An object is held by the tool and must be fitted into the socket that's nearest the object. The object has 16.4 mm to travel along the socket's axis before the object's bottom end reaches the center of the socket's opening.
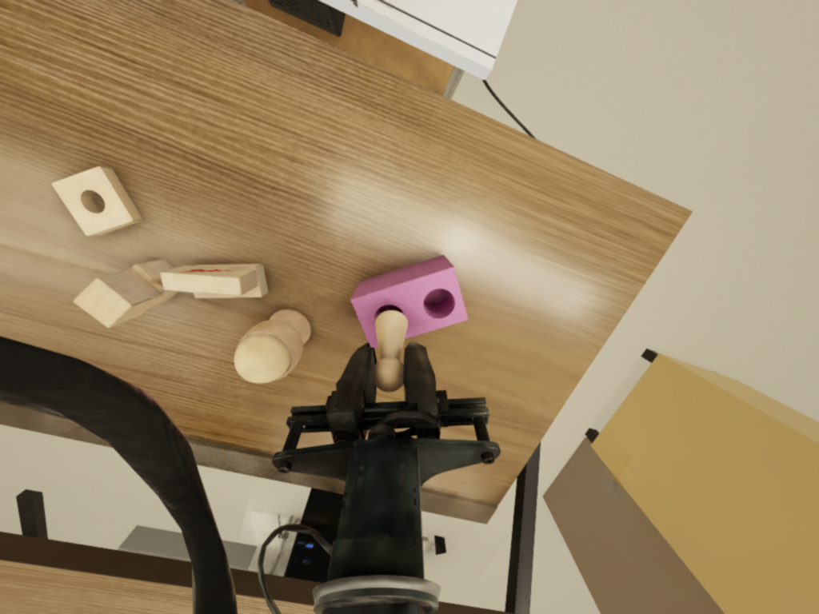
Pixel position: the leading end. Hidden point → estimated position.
(391, 323)

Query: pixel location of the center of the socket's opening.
(389, 319)

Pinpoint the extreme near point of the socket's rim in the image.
(390, 304)

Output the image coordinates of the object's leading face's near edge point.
(392, 310)

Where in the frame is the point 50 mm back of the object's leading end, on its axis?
(389, 374)

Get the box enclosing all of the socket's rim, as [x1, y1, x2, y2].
[373, 304, 405, 333]

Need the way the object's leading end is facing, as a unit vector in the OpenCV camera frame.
[-0.03, -0.56, 0.83]

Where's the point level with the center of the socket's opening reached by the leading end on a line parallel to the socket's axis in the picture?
(392, 315)

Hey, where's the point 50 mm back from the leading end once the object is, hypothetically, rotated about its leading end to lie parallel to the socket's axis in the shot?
(389, 358)

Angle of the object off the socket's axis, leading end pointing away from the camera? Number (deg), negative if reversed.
-14

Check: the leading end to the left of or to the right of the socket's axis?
right

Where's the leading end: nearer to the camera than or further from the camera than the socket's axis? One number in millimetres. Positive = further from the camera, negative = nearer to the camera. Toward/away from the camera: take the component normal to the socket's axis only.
-4

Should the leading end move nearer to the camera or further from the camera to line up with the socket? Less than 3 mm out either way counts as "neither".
further
